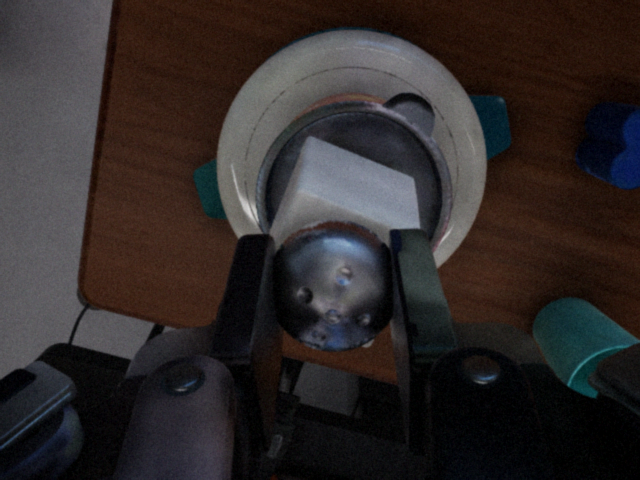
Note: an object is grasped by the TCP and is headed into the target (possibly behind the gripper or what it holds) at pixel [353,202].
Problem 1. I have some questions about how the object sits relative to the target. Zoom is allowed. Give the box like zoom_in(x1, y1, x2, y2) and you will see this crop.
zoom_in(180, 50, 510, 380)
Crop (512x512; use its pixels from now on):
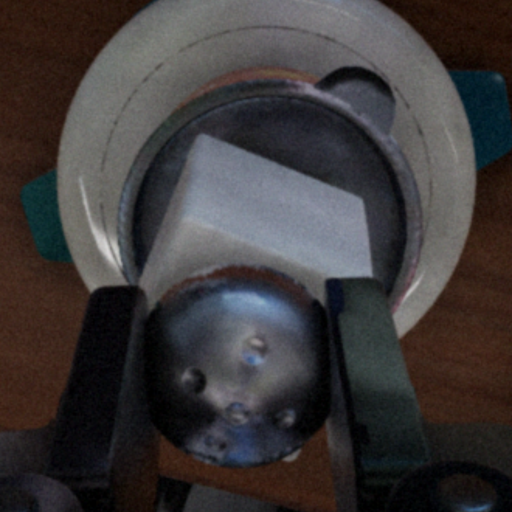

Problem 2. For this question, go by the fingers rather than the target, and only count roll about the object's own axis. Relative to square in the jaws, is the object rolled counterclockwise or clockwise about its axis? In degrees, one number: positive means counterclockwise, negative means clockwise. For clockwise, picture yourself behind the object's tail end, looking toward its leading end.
-25

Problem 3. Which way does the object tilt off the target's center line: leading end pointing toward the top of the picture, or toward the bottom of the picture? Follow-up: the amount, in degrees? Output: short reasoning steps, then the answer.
Leading end at (248, 245)
50 mm back along its center line: (242, 320)
If it were straight, that would be at (244, 333)
The difference has a component of 12.9 px toward the top of the picture
At about 6.49 px/mm, that's 12.9 / 6.49 = 2.0 mm
Its tail end leans asin(2.0 / 50) = 2° that way, so its leading end points toward the bottom of the picture
Final answer: Down, 2°
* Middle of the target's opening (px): (268, 236)
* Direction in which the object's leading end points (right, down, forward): [0.05, -0.27, 0.96]

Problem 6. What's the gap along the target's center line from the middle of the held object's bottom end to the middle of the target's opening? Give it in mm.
Hard to tell from nearly end-on: roughly 6 to 25 mm. A side view would help.
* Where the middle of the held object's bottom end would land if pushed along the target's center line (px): (248, 233)
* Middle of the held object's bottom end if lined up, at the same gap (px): (269, 248)
